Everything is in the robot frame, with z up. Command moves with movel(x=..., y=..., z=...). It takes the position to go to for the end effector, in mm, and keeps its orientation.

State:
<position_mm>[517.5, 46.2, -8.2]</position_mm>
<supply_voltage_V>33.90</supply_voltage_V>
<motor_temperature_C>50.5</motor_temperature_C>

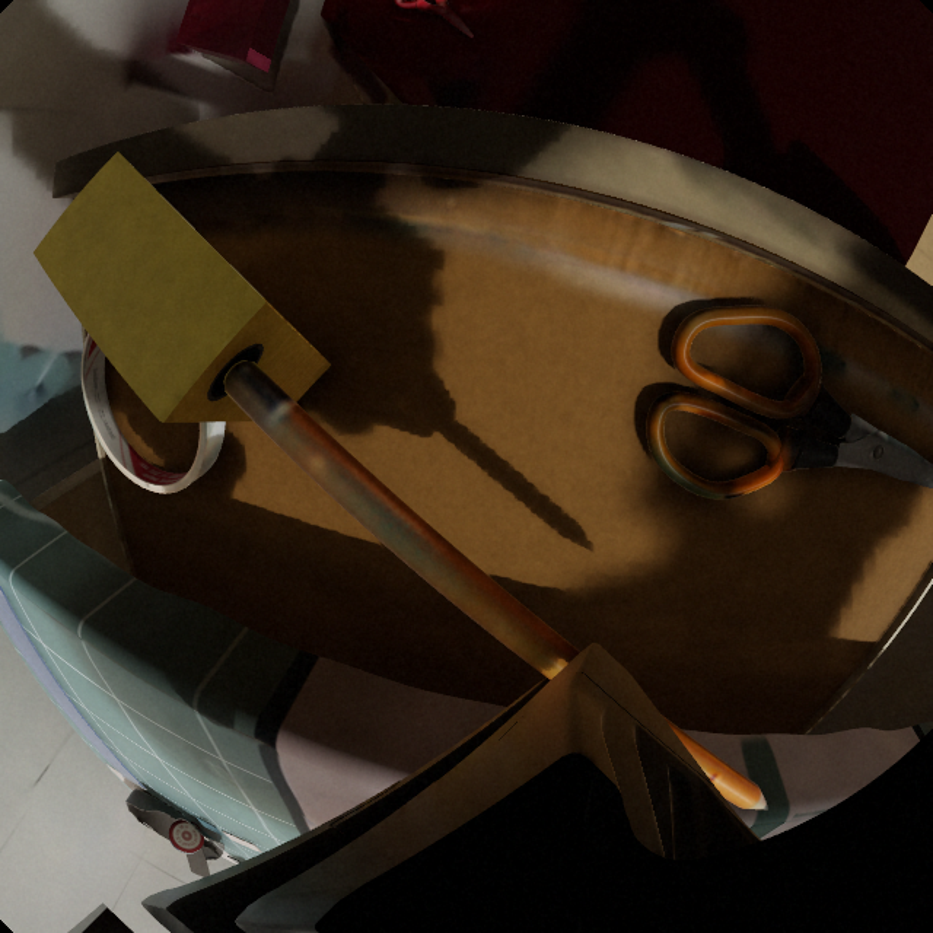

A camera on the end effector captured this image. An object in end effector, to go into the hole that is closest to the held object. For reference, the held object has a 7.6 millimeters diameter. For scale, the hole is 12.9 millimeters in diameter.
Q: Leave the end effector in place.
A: movel(x=517.5, y=46.2, z=-8.2)
